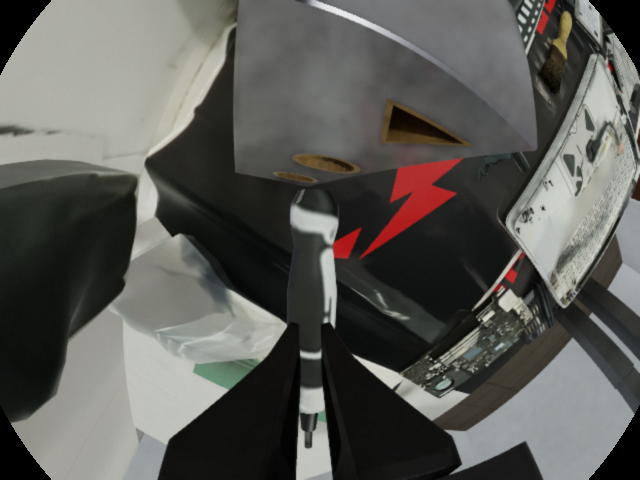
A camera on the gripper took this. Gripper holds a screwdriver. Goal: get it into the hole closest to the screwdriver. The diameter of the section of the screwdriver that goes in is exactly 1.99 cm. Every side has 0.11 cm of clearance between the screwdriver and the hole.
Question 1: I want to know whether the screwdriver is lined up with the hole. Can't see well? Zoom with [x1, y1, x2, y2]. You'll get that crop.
[140, 120, 410, 390]
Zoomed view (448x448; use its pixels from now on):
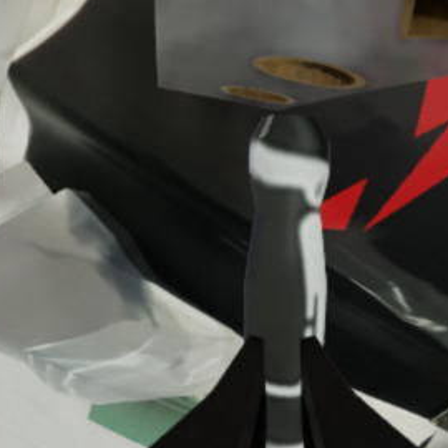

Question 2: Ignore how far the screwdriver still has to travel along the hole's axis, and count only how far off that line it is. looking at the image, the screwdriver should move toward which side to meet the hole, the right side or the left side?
the right side

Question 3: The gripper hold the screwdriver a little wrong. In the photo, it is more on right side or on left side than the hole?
Left side

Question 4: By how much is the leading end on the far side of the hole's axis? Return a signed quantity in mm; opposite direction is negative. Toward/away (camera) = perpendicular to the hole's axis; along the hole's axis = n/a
7

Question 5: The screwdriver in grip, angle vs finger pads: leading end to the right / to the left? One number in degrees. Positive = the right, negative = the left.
3

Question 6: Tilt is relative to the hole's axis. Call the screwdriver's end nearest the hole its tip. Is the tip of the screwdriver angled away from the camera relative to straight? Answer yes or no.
yes

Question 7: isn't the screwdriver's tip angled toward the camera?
no

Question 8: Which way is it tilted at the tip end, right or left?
left

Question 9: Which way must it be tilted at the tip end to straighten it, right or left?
right

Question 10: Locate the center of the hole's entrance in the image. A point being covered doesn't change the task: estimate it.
[308, 73]

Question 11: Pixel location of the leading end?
[290, 119]

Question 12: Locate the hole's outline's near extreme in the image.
[311, 62]

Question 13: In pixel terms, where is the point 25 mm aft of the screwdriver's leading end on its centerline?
[287, 219]

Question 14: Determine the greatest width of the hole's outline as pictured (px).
94 px

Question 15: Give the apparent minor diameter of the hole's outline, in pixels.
20 px

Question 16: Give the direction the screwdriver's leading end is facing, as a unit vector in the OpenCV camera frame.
[0.03, -1.00, -0.03]

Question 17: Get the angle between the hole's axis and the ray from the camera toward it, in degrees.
77°

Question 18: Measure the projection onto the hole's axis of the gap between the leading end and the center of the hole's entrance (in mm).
11 mm

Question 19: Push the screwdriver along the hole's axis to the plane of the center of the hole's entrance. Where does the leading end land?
[298, 77]

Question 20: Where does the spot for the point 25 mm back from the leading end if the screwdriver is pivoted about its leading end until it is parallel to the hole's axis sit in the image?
[272, 217]
